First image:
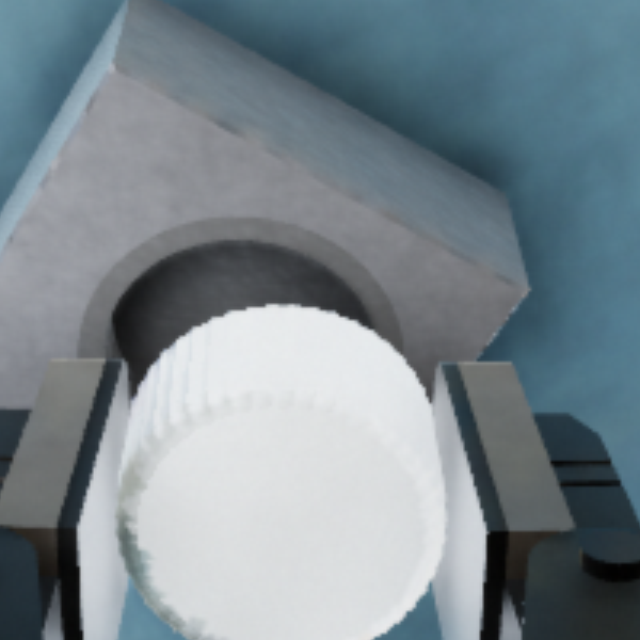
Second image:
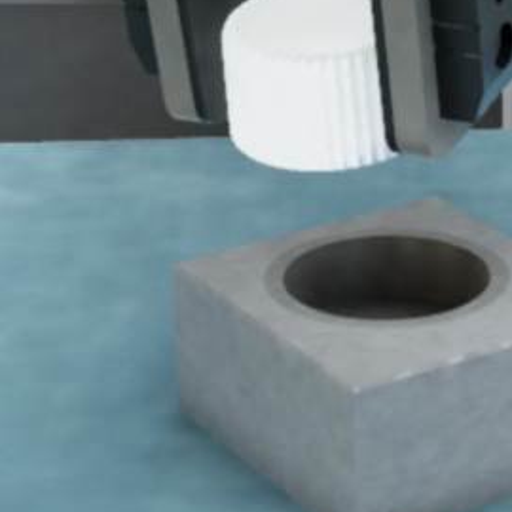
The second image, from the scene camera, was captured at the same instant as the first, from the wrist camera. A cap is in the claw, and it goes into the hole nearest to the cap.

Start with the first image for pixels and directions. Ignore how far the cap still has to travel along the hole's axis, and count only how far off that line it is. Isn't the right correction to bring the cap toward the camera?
No
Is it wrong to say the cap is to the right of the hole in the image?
No
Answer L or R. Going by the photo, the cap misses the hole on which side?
R
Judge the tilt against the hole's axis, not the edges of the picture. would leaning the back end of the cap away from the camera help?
yes
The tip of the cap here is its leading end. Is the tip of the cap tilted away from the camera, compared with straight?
Yes
